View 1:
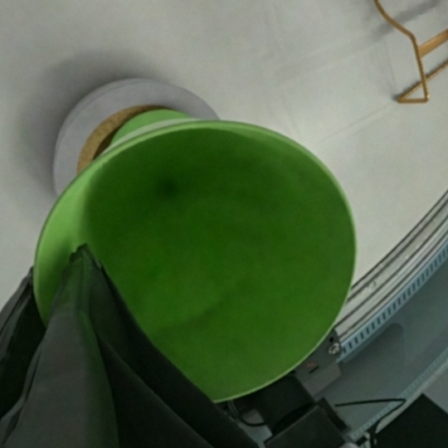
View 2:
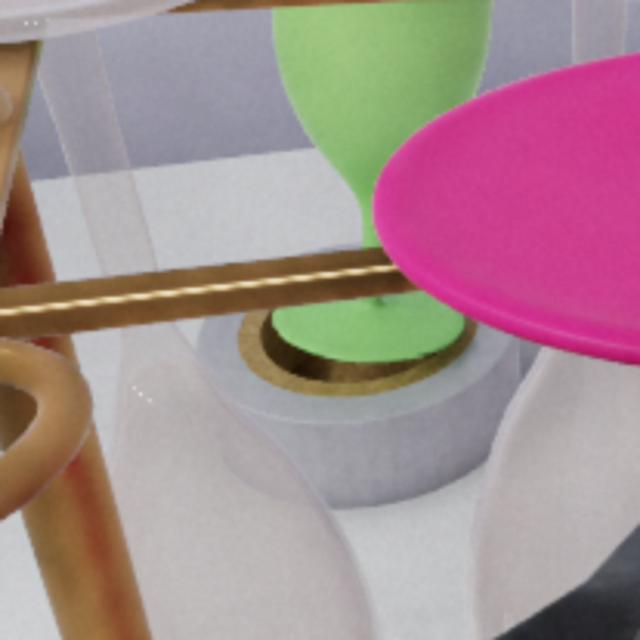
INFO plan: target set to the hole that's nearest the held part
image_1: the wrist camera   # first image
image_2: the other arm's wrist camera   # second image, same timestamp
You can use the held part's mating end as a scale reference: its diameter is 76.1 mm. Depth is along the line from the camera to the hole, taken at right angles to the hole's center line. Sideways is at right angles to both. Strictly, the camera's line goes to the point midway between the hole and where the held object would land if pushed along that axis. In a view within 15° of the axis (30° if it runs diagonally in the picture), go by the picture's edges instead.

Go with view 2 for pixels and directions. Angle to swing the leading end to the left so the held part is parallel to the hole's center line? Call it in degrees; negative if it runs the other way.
-8.9
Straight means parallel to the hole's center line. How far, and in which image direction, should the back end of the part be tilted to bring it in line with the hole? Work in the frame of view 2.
8.9° to the left
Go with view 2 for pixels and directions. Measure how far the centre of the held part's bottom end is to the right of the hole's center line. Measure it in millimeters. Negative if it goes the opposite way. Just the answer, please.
4.0
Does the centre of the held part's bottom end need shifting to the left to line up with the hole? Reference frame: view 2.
Yes
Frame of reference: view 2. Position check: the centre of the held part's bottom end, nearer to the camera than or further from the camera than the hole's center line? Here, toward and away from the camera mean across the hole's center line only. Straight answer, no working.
Nearer
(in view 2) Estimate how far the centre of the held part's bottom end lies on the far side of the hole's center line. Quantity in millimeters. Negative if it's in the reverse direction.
-11.0
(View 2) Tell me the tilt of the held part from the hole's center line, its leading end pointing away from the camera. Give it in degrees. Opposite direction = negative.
-7.8
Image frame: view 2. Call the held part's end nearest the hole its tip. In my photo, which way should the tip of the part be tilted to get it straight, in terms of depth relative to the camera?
Away from the camera
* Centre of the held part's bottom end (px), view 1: (162, 166)
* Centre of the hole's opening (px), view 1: (147, 175)
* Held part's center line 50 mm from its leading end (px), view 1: (168, 183)
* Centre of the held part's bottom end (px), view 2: (370, 319)
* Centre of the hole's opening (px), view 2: (361, 323)
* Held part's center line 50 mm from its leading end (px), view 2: (375, 209)
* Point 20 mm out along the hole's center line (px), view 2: (355, 285)
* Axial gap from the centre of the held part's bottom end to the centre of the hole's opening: 9.1 mm
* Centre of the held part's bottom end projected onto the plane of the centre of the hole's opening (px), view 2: (373, 337)
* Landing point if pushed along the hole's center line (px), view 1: (159, 162)
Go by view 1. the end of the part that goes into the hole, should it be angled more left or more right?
left
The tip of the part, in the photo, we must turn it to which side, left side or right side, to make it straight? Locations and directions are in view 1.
left
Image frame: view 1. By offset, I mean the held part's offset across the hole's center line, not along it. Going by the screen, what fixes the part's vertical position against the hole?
Bring it lower
